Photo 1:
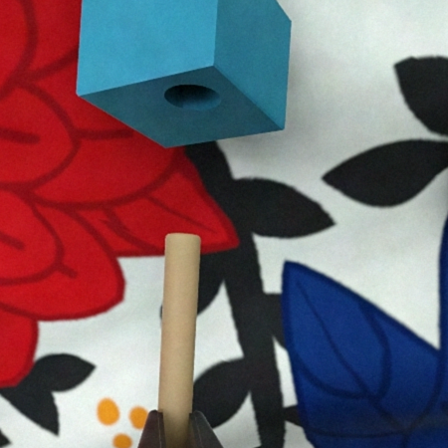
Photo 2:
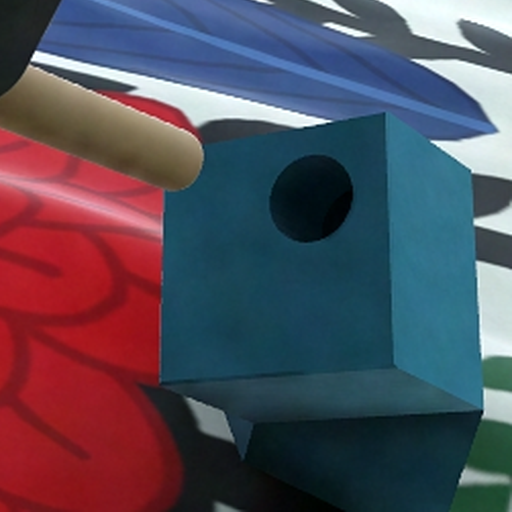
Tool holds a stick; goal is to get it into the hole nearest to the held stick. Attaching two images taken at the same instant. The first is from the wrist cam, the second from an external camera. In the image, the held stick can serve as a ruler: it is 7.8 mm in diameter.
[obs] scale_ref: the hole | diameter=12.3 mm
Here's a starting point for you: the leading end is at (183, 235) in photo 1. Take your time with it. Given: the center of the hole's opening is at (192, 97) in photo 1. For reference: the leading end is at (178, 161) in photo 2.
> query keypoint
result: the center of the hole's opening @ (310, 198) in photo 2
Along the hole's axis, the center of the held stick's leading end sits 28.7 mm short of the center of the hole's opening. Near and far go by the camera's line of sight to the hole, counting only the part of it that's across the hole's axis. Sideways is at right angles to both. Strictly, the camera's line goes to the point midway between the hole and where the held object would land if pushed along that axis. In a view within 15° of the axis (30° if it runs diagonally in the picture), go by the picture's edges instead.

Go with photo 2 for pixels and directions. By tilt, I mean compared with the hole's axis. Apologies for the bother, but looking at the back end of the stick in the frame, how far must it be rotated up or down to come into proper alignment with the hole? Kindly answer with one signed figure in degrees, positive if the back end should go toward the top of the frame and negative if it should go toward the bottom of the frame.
+5°
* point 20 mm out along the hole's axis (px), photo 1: (186, 190)
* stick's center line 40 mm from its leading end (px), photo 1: (174, 412)
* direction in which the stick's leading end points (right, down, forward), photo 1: [0.05, -1.00, -0.08]
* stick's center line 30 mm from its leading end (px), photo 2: (27, 101)
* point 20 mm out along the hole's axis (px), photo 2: (233, 152)
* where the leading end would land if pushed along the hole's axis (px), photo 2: (293, 226)
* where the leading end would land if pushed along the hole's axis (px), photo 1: (191, 106)

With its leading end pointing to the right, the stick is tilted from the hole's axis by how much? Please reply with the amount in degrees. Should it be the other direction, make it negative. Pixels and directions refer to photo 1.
-1
